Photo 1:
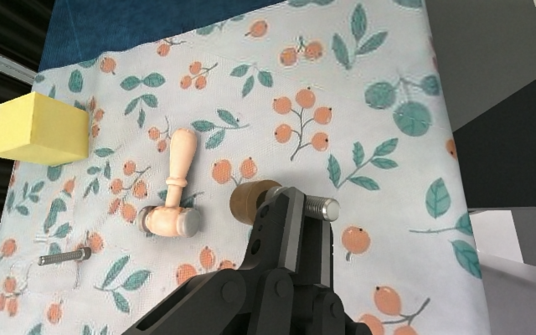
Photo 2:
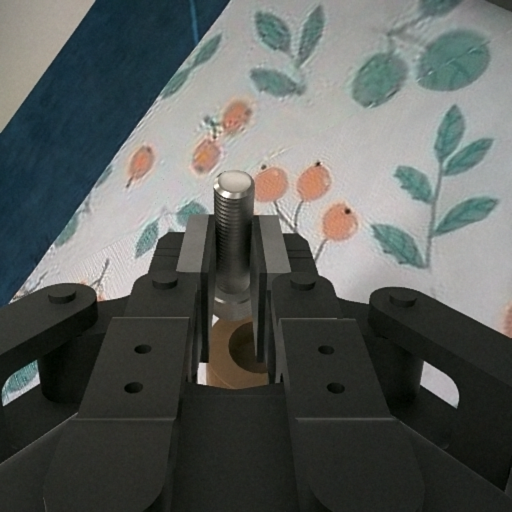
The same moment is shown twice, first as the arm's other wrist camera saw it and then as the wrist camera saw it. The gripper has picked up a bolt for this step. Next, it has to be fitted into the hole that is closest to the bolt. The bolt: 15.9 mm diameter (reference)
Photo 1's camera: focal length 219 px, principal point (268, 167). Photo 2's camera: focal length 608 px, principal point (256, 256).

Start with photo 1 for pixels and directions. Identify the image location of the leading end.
(275, 199)
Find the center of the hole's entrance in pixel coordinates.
(269, 204)
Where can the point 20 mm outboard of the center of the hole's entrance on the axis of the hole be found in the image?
(284, 205)
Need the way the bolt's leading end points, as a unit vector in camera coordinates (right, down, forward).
[-0.44, 0.04, 0.90]
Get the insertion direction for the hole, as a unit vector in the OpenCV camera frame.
[-0.48, 0.11, 0.87]
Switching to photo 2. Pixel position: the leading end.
(232, 300)
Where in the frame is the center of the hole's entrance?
(260, 346)
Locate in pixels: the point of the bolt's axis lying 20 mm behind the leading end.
(233, 258)
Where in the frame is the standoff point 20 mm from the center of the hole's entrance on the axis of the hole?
(263, 308)
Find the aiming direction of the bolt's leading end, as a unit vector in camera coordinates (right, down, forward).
[-0.04, 0.62, 0.79]
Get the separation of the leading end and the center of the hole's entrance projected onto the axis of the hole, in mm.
23.9
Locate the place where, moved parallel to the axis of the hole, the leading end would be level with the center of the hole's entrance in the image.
(230, 346)
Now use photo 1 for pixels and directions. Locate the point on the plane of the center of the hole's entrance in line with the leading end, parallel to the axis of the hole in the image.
(258, 198)
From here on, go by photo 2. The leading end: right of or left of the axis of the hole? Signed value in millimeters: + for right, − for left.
-9.5
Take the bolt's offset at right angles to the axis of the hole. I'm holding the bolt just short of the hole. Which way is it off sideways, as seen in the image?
Left.
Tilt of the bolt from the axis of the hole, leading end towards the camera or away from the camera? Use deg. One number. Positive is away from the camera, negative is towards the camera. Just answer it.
5
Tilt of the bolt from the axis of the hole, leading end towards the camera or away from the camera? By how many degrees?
5 degrees away
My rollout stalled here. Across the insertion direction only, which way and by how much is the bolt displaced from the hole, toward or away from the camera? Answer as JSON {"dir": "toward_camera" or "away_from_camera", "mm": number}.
{"dir": "toward_camera", "mm": 0.7}
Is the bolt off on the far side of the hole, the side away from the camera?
No
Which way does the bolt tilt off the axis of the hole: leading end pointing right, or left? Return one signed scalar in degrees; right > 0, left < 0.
0
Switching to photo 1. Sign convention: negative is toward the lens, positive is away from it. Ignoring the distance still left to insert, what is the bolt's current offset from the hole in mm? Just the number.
-8.8
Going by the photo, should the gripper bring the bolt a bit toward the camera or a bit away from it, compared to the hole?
A bit away from the camera, 8.8 mm.
